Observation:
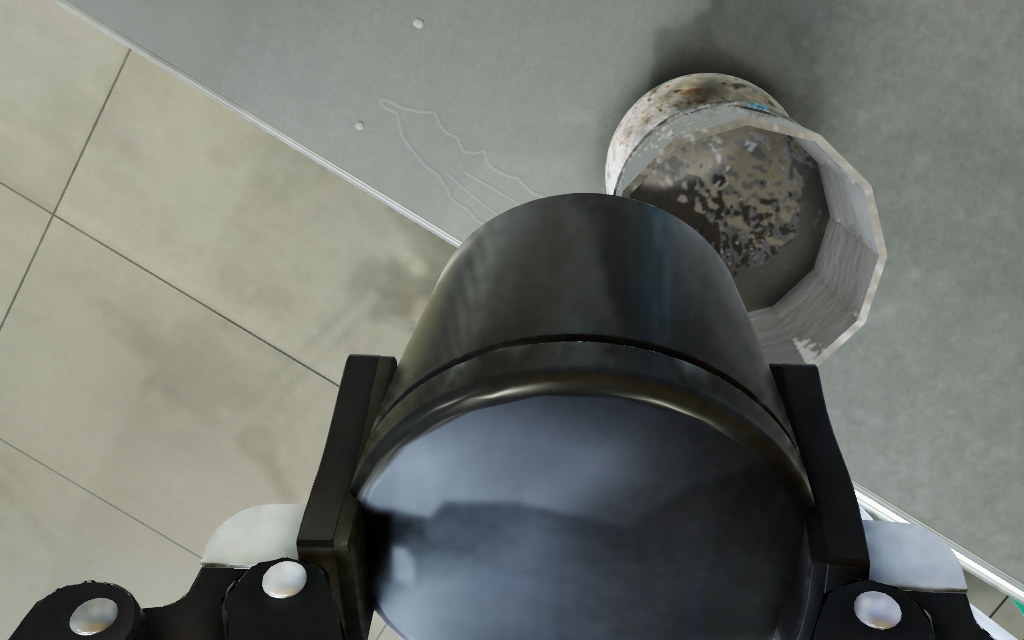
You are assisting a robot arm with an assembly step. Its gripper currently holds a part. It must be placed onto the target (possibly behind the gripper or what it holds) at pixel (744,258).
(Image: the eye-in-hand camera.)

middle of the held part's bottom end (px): [584, 325]
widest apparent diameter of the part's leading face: 308 px
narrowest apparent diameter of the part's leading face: 250 px
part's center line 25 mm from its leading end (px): [583, 425]
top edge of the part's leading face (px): [587, 189]
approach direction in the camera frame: [0.11, -0.25, 0.96]
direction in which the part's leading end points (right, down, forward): [0.06, -0.58, 0.82]
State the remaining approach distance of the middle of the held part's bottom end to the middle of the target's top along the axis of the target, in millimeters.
Can't tell exactly when looking along the axis: roughly 18 to 39 mm. A side view would help.
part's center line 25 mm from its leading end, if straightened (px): [576, 369]
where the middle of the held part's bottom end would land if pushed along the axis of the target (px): [590, 295]
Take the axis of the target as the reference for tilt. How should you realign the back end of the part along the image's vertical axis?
Tilt it up
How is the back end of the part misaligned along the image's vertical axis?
Tilted down
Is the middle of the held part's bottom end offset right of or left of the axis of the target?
left
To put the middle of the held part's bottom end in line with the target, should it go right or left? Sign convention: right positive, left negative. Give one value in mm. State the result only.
27.6
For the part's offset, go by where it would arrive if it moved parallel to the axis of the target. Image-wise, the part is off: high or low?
Low
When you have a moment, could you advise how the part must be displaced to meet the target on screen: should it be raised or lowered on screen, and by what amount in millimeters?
Raised, 7.5 mm
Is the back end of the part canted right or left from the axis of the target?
right
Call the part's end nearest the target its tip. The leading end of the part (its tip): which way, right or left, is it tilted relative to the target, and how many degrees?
Left, 2.5°
